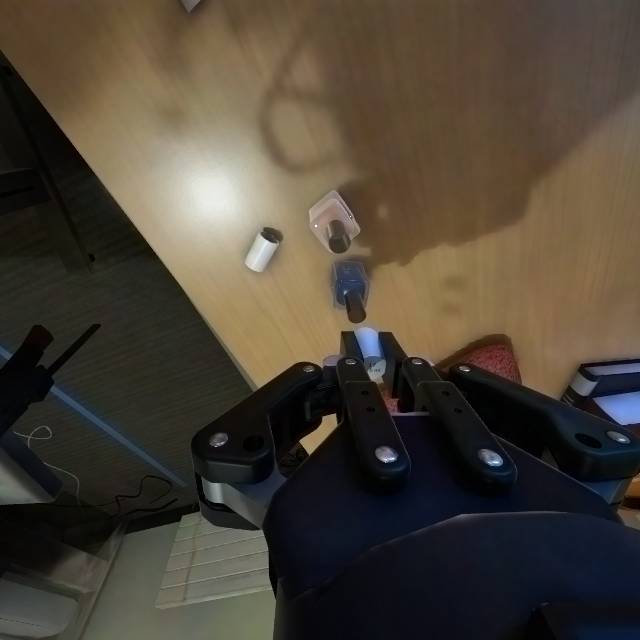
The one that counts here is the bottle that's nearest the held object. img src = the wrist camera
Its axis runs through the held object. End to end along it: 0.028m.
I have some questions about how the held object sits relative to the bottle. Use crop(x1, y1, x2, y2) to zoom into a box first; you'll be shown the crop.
crop(310, 300, 420, 410)
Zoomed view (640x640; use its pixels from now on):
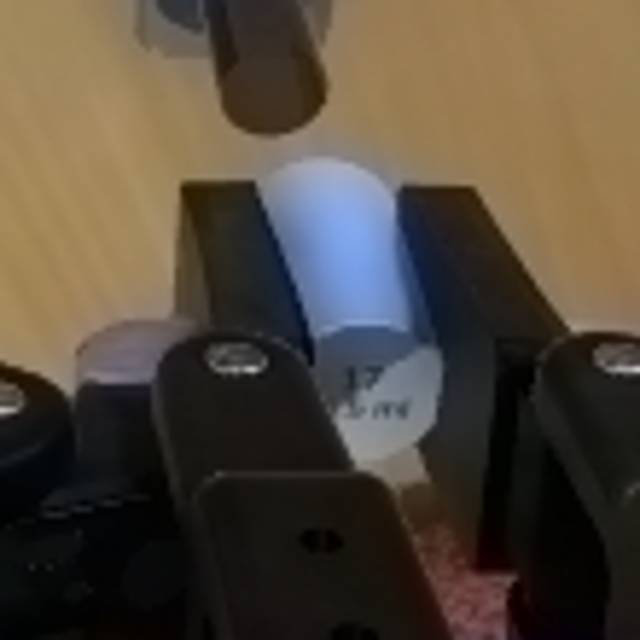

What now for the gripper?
Tilt the held object's tail end 5 deg away from the viewer, pivoting on its leading end. Move the held object 1.7 mm away from the viewer. Then guide it straight on.
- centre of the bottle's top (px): (274, 92)
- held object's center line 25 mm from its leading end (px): (354, 379)
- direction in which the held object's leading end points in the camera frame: [-0.01, -0.50, 0.87]
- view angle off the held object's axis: 35 deg
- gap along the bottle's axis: 28.2 mm
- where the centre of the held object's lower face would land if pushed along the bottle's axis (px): (274, 80)
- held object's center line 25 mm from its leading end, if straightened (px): (361, 395)
